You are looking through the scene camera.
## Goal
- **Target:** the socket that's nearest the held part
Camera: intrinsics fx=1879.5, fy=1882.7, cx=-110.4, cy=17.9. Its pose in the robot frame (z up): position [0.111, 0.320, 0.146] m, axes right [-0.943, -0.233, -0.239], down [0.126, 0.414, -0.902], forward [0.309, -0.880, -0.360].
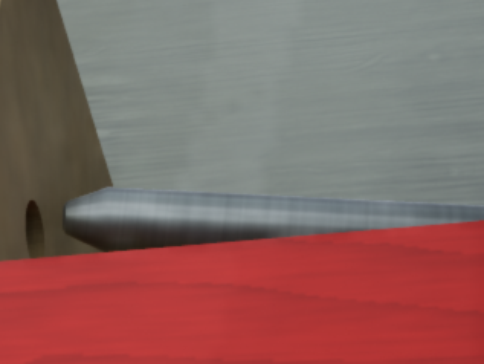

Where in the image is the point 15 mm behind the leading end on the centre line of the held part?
(227,226)

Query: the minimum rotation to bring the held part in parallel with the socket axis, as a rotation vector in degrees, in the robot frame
[0, 14, -7]

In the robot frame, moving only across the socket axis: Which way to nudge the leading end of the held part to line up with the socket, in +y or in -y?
+y

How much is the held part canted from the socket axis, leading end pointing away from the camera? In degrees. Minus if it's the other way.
-13

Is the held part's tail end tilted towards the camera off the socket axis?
No

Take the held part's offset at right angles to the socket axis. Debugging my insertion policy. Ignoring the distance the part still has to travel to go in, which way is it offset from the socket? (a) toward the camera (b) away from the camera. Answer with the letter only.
b

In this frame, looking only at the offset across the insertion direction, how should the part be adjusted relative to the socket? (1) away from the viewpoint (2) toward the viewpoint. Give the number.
2

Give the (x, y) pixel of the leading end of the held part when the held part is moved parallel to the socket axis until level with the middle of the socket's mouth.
(37,220)

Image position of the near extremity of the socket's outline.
(26,237)

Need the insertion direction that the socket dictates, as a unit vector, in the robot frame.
[1.00, 0.00, 0.00]

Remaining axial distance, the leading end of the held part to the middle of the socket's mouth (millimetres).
2.4 mm

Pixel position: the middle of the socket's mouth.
(35,236)

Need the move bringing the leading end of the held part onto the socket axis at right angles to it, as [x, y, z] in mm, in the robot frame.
[0.0, 1.9, -0.6]

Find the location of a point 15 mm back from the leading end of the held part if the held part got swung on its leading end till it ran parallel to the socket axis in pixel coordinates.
(225,202)
